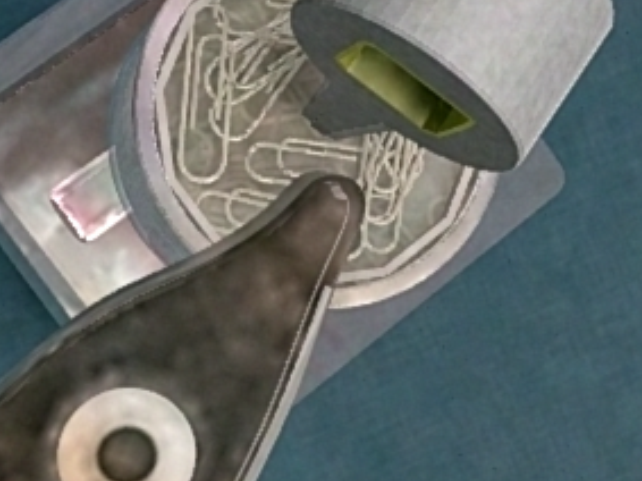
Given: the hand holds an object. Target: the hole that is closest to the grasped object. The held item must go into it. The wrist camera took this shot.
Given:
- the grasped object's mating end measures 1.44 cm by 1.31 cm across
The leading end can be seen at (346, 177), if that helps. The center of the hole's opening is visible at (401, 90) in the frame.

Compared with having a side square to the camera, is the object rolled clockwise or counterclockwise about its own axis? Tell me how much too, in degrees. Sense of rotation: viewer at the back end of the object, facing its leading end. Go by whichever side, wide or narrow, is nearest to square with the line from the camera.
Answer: Clockwise, 13 degrees
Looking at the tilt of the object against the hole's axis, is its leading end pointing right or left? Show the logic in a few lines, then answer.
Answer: Leading end at (346, 177)
30 mm back along its center line: (198, 365)
If it were straight, that would be at (211, 374)
The difference has a component of 15.7 px left
At about 8.08 px/mm, that's 15.7 / 8.08 = 1.9 mm
Its back end leans asin(1.9 / 30) = 4° that way, so its leading end points right
Answer: Right
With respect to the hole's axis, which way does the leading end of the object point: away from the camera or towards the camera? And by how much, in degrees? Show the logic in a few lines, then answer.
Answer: If it were straight, the object would be seen about 76° from end-on
It's seen about 84° from end-on
Its back end leans 84 - 76 = 8° away from the camera, so its leading end points towards the camera
Answer: Towards, 8 degrees
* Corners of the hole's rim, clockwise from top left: (335, 62), (369, 41), (472, 121), (431, 135)
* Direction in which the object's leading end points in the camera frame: [0.62, -0.78, 0.03]
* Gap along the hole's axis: 14.1 mm
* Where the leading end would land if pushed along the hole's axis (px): (408, 88)
